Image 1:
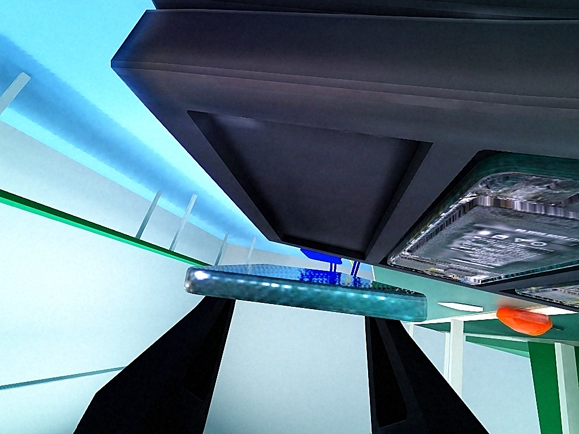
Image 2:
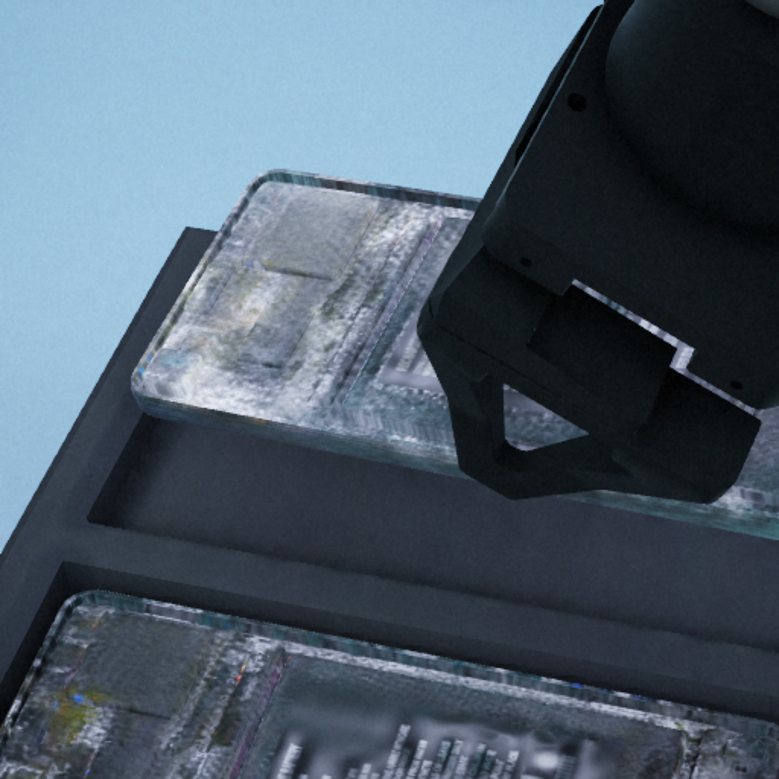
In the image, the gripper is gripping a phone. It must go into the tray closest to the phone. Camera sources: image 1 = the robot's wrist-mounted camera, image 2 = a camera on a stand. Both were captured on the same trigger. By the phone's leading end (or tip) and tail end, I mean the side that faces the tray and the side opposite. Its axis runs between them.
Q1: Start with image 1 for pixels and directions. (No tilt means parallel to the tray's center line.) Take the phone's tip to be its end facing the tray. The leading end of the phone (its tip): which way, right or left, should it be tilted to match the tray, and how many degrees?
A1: Right, 8°
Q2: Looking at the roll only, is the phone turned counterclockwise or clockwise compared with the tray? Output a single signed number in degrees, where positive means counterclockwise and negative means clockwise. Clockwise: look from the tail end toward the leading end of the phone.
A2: -9
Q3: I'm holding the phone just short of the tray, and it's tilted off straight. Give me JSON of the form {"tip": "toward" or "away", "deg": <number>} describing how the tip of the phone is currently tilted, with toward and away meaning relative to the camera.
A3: {"tip": "toward", "deg": 9}
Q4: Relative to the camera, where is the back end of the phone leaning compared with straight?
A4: Away from the camera
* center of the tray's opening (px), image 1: [315, 218]
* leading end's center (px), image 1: [302, 271]
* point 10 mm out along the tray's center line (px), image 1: [312, 232]
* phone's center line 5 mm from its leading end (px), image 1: [301, 279]
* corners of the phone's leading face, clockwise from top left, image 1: [177, 266], [264, 263], [341, 272], [438, 297]
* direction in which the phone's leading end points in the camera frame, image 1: [0.11, -0.98, 0.18]
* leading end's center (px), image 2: [515, 350]
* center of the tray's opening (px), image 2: [514, 463]
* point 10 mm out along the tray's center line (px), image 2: [514, 433]
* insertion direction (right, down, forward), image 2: [0.04, 0.71, 0.70]
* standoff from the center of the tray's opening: 36 mm
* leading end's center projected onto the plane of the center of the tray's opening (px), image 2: [516, 463]
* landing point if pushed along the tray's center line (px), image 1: [315, 218]
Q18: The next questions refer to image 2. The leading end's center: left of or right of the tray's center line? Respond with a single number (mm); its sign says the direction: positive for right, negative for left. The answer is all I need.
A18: 0
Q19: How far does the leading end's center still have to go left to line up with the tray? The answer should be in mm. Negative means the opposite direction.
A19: 0
